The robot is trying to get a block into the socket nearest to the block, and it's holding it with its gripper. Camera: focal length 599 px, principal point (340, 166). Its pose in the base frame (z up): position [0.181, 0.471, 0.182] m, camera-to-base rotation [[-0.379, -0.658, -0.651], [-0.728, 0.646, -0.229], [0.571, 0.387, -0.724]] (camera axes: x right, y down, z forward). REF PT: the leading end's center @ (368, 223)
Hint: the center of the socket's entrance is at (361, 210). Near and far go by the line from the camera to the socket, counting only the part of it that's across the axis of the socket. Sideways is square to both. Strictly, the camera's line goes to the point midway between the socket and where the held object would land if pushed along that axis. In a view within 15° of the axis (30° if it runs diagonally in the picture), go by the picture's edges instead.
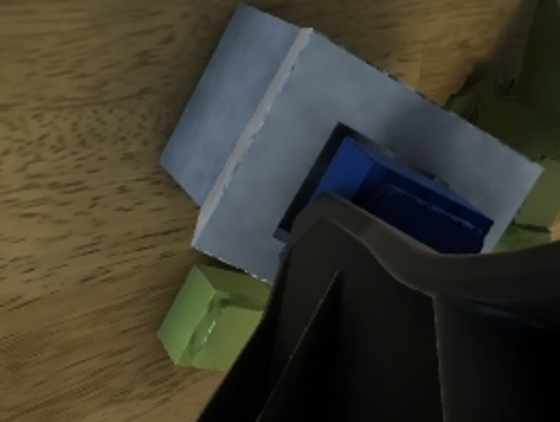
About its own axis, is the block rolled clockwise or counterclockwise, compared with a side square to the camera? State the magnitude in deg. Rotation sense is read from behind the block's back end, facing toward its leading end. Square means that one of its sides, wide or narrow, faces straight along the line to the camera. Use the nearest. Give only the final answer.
Counterclockwise, 23 degrees
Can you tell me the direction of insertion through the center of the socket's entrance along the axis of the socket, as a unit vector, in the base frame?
[-0.43, -0.26, -0.87]
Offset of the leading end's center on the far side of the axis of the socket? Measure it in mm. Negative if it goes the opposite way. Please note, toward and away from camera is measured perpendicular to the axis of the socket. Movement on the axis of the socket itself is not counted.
0.6
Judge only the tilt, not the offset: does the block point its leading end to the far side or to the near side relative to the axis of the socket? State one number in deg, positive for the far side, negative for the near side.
-8
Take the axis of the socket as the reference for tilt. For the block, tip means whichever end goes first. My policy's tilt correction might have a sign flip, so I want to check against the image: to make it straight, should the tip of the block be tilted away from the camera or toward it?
The tip should be tilted away from the camera.
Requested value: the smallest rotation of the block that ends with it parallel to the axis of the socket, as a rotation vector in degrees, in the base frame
[-4, 8, -1]
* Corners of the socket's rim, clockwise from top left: (338, 121), (449, 184), (383, 292), (271, 236)
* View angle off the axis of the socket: 20 degrees
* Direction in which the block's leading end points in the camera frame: [-0.27, -0.30, 0.92]
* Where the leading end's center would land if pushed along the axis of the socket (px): (362, 212)
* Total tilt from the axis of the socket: 9 degrees
